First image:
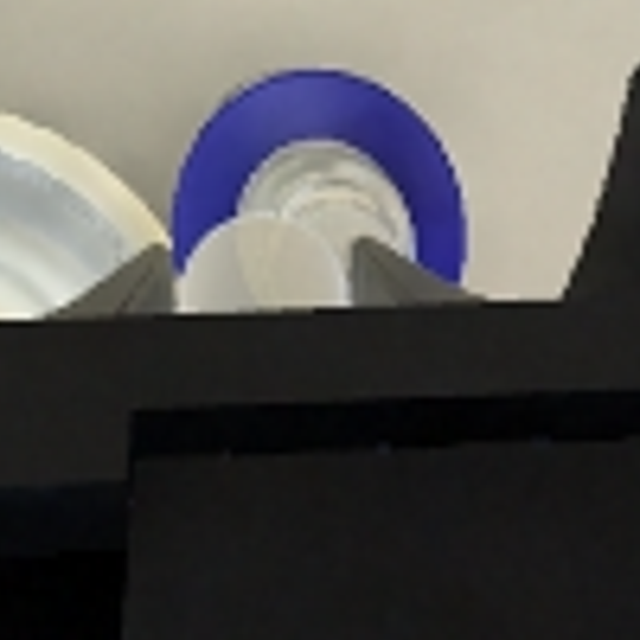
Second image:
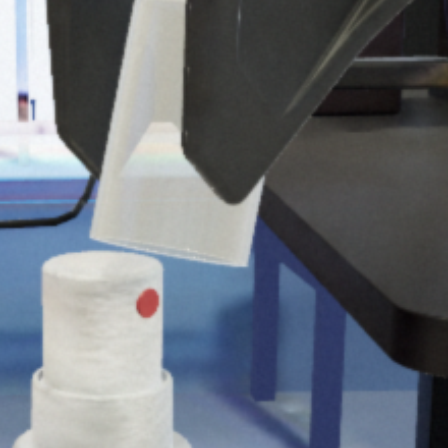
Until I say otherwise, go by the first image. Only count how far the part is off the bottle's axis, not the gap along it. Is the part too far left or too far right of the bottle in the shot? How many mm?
Left, 10.4 mm
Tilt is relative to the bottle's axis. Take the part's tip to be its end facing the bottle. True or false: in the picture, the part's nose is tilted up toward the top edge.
True
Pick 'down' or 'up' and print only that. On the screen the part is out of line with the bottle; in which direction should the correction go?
up
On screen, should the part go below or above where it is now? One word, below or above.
above
